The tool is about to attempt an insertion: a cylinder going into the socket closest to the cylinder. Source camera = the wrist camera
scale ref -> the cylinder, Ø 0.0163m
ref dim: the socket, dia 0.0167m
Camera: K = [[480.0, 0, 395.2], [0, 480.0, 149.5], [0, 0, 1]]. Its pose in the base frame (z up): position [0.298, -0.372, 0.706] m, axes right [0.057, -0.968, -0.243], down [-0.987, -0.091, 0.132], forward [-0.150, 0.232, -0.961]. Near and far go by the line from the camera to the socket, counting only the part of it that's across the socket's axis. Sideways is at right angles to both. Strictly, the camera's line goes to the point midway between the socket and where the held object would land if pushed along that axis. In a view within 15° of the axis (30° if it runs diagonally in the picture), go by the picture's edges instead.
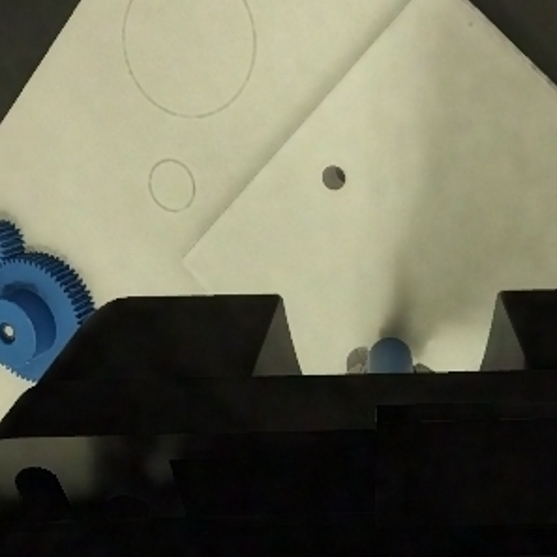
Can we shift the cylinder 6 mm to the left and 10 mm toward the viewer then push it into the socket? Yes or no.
No. That move goes the wrong way. Swing the cylinder's tail end 11° to the left and 13° away from the viewer, pivoting on its leading end. Shift the cylinder 6 mm to the left and 10 mm away from the viewer. Then guide it straight in.
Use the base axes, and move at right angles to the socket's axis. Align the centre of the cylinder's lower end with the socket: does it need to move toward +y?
Yes
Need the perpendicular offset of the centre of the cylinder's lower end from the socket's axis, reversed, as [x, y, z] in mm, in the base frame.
[-7.5, 9.3, 0.0]
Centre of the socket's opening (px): (367, 367)
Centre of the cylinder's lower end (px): (389, 359)
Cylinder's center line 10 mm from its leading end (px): (390, 372)
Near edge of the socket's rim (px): (376, 349)
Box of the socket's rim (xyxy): [346, 346, 388, 388]
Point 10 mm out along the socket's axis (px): (358, 383)
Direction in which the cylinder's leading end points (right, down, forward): [-0.02, -0.01, 1.00]
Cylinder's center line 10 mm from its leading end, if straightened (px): (382, 375)
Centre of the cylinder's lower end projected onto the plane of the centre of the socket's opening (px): (392, 353)
